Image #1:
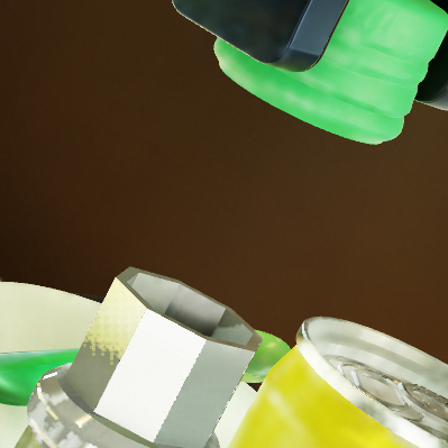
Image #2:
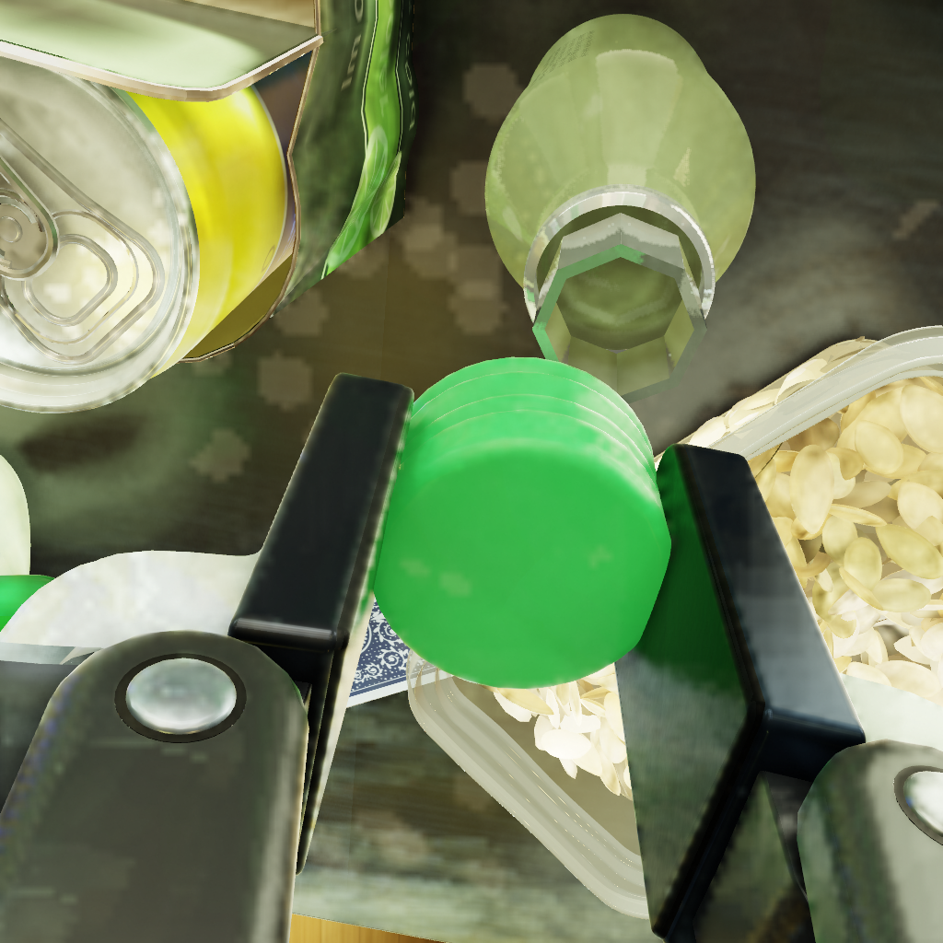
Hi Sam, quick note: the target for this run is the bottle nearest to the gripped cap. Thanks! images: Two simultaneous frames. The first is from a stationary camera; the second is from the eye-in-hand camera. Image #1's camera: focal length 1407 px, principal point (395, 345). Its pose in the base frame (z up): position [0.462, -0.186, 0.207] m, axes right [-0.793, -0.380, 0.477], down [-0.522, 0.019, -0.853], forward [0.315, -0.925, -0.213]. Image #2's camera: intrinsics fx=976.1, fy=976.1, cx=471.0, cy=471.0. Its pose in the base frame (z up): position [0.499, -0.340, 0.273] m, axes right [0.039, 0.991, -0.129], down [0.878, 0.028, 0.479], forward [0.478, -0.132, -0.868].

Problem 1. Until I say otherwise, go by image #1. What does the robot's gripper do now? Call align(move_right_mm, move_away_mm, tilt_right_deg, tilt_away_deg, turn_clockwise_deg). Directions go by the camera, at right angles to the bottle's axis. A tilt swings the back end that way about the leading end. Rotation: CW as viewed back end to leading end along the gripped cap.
align(-0.3, -10.5, 3, 4, 0)
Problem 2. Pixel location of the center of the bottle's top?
(191, 308)
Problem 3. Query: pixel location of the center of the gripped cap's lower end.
(301, 102)
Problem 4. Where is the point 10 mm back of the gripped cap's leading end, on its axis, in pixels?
(335, 30)
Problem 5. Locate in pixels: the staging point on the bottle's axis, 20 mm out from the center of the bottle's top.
(264, 167)
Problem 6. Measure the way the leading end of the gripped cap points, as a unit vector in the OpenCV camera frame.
[-0.44, 0.85, 0.29]
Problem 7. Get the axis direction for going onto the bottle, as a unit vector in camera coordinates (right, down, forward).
[-0.48, 0.85, 0.21]
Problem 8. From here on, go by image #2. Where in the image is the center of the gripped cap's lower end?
(519, 471)
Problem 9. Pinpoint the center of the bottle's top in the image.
(618, 329)
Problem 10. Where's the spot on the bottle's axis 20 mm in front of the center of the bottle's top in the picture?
(618, 398)
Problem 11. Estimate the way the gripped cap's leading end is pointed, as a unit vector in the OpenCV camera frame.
[0.05, -0.49, 0.87]
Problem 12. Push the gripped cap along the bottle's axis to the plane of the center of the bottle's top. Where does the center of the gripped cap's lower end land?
(539, 362)
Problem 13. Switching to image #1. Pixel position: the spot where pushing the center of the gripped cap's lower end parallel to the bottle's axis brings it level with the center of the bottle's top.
(203, 291)
